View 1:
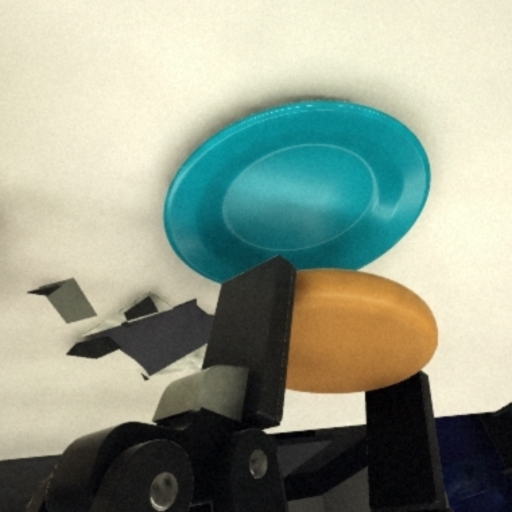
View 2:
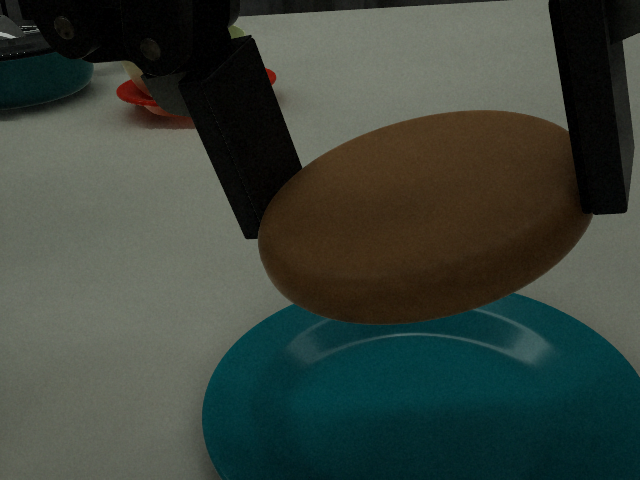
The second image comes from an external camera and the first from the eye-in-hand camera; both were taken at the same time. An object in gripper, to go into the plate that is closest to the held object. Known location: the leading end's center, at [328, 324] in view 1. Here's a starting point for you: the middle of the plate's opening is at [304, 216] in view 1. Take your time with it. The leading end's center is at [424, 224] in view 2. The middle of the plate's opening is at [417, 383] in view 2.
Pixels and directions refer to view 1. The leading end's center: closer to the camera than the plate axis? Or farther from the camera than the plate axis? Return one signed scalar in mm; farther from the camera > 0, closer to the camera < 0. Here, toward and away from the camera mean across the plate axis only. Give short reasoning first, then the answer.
View 1: leading end at [328, 324], plate at [304, 216]
View 2: leading end at [424, 224], plate at [417, 383]
Let g be the gap along the axis, d the offset away from view 1's camera, and s the offset to the right in view 1
s ≈ -1.7 mm
In view 1 it looks 35.1 mm out along the axis: 0.77 g + 0.64 d = 35.1
In view 2 it looks 31.4 mm out along the axis: 0.8 g - 0.44 d + 0.41 s = 31.4
Solving: g = 42.3 mm, d = 4.0 mm
Answer: 4.0
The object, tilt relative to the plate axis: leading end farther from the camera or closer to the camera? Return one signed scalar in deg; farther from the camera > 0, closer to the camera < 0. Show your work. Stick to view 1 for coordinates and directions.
Leading end at [328, 324]
10 mm back along its center line: [328, 355]
If it were straight, that would be at [336, 354]
The difference has a component of 0.8 px closer to the camera
At about 1.34 px/mm, that's 0.8 / 1.34 = 0.6 mm
Its back end leans asin(0.6 / 10) = 3° that way, so its leading end points farther from the camera
Answer: 3
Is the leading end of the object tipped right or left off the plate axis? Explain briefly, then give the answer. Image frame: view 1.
Leading end at [328, 324]
10 mm back along its center line: [328, 355]
If it were straight, that would be at [336, 354]
The difference has a component of 8.1 px left
At about 3.34 px/mm, that's 8.1 / 3.34 = 2.4 mm
Its back end leans asin(2.4 / 10) = 14° that way, so its leading end points right
Answer: right
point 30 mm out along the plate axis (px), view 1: [323, 283]
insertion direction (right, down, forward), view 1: [-0.23, -0.70, 0.68]
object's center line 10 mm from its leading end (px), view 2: [413, 181]
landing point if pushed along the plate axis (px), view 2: [423, 394]
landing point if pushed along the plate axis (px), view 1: [301, 223]
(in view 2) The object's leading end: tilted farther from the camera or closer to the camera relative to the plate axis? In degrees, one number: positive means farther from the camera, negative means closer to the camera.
7
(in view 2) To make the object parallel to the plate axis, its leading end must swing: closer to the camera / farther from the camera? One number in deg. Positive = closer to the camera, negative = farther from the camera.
7
